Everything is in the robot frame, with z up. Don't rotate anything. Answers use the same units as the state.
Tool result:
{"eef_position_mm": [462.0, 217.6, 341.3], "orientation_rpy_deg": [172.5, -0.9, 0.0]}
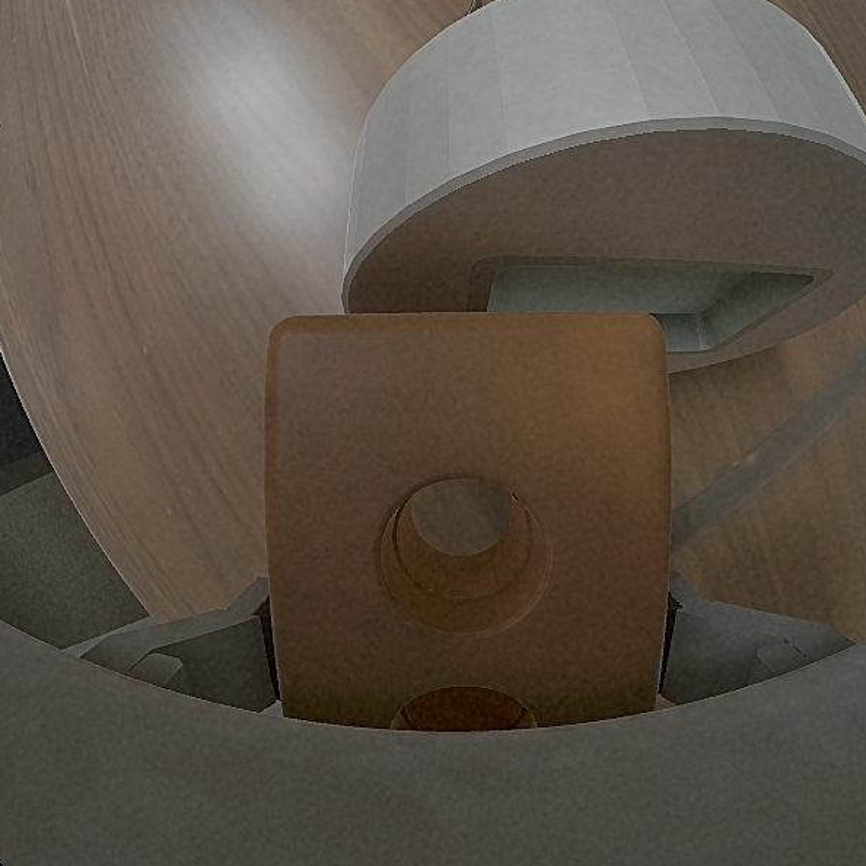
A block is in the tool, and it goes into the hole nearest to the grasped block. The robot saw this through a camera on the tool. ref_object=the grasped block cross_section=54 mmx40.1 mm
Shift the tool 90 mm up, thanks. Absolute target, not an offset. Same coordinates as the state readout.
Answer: [462.0, 217.6, 431.3]
